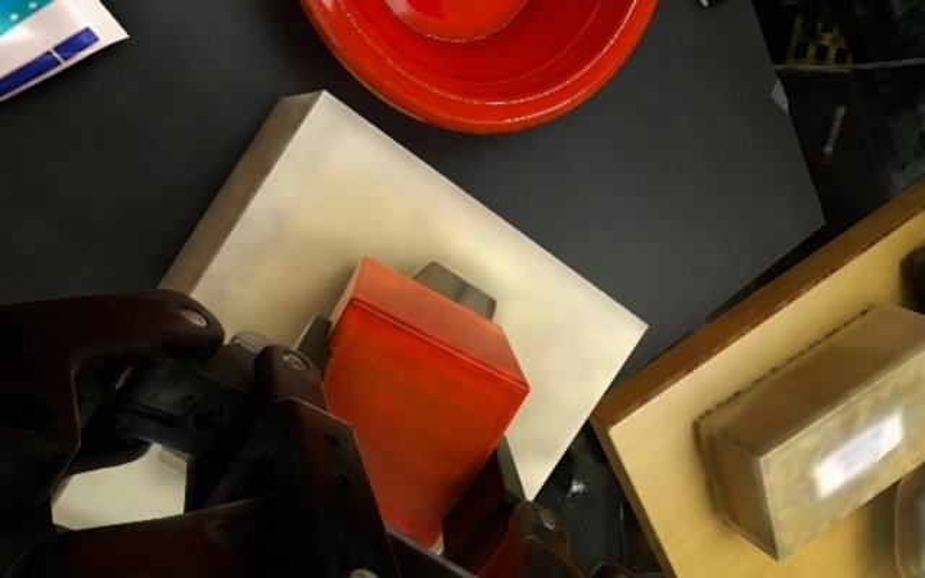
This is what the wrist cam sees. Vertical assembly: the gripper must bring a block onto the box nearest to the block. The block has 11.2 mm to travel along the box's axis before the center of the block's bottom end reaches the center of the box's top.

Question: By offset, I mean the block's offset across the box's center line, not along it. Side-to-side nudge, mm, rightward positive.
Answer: -0.8 mm

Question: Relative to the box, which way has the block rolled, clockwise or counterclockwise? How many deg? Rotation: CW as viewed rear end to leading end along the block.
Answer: Counterclockwise, 6.0 degrees

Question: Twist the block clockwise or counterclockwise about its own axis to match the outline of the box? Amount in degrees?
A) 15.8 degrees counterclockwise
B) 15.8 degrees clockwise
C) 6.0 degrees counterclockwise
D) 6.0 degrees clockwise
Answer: D

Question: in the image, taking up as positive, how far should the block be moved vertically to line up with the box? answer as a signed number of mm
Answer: -21.3 mm

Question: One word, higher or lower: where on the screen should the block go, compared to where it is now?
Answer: lower

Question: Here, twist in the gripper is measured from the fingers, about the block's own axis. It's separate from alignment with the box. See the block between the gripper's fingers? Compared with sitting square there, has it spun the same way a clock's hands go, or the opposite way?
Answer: It has spun the opposite way to a clock's hands, by 6.7°.

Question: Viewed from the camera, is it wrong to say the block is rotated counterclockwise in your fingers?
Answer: No

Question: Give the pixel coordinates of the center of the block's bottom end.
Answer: (396, 360)

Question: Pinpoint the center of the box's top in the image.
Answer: (387, 410)

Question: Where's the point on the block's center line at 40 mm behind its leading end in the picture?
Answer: (394, 420)

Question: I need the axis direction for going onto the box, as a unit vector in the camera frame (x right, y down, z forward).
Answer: [-0.34, -0.25, 0.91]

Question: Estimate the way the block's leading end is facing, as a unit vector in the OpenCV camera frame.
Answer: [-0.08, -0.25, 0.97]

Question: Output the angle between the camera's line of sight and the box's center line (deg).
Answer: 28.6 degrees

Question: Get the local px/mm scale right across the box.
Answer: 3.1

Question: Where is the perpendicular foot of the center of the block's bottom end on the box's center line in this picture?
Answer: (395, 426)

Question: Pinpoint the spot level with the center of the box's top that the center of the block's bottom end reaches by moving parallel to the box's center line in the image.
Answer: (387, 347)

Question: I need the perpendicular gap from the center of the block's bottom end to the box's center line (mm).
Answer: 21.3 mm
